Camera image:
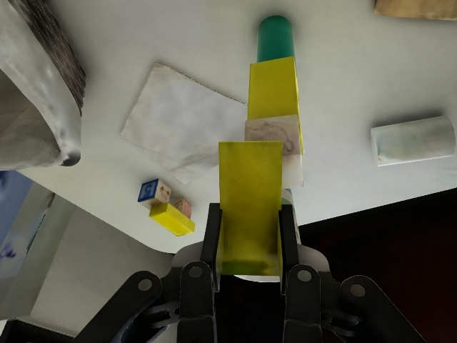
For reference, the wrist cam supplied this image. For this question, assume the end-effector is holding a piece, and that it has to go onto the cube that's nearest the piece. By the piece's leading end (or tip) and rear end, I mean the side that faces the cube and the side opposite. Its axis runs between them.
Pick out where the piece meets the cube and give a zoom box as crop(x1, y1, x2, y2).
crop(150, 120, 320, 290)
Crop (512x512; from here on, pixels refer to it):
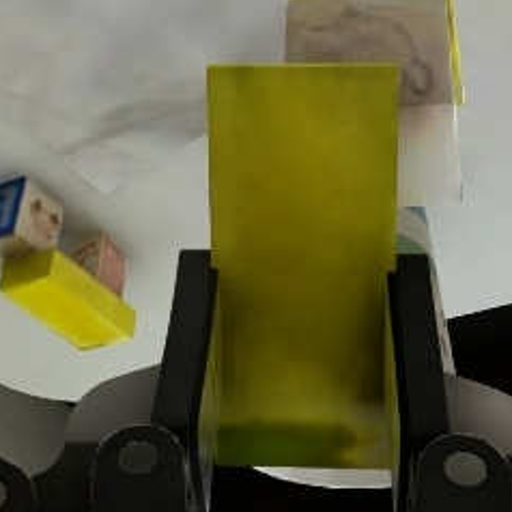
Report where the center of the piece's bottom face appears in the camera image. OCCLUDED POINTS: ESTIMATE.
(304, 213)
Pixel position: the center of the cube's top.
(375, 163)
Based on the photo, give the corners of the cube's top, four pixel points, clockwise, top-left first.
(277, 118), (455, 100), (465, 204), (307, 216)
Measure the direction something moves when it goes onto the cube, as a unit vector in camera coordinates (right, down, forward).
[0.07, -0.79, 0.61]
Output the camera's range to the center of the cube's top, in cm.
18.1 cm
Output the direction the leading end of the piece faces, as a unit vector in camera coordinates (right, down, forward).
[0.07, -0.61, 0.79]
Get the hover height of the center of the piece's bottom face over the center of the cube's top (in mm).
10 mm
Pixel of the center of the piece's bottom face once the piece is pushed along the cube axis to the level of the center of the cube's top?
(305, 167)
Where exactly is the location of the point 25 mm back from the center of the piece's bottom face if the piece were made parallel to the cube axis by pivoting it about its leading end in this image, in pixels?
(299, 346)
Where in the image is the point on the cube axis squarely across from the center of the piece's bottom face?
(376, 209)
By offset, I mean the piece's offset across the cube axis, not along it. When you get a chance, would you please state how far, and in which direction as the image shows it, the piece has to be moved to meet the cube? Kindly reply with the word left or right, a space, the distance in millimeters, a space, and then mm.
right 12 mm
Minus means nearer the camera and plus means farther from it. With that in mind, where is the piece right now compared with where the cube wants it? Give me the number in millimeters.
+1 mm
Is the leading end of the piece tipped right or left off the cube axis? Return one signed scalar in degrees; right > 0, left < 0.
-1
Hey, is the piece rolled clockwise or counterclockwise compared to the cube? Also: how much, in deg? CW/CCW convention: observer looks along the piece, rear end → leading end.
Clockwise, 9 degrees
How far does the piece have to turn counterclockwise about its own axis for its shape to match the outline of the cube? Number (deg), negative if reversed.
9
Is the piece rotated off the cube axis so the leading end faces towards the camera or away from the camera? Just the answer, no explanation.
Away
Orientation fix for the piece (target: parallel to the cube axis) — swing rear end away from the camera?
Yes
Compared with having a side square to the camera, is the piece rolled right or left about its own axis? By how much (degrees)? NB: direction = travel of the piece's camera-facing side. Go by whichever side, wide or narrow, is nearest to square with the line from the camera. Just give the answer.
Left, 2 degrees
